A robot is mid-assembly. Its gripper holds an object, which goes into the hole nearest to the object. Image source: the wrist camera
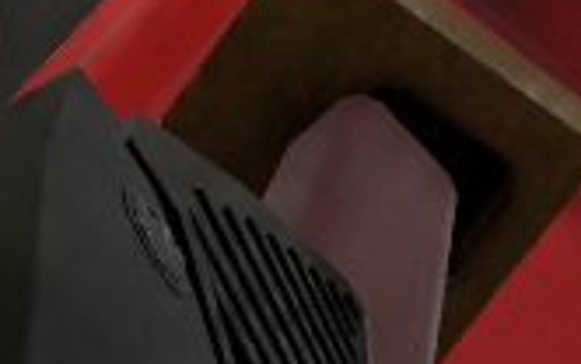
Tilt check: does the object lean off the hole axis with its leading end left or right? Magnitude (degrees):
2 deg right

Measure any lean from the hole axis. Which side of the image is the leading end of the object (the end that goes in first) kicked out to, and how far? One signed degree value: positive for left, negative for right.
-2°

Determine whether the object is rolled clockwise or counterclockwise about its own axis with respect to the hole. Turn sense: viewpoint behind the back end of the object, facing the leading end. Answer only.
clockwise

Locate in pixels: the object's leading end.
(368, 180)

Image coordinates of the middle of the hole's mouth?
(409, 185)

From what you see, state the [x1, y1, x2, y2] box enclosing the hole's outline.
[301, 87, 518, 281]

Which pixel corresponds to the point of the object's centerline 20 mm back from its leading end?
(351, 232)

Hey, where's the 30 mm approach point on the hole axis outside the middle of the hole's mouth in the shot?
(401, 271)

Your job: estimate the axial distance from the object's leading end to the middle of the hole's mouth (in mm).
0.5

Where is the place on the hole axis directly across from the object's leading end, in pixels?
(409, 186)

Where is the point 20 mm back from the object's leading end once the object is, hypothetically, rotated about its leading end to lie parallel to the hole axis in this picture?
(359, 233)

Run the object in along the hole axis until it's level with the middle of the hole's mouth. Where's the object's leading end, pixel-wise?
(368, 178)

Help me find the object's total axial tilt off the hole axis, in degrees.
2
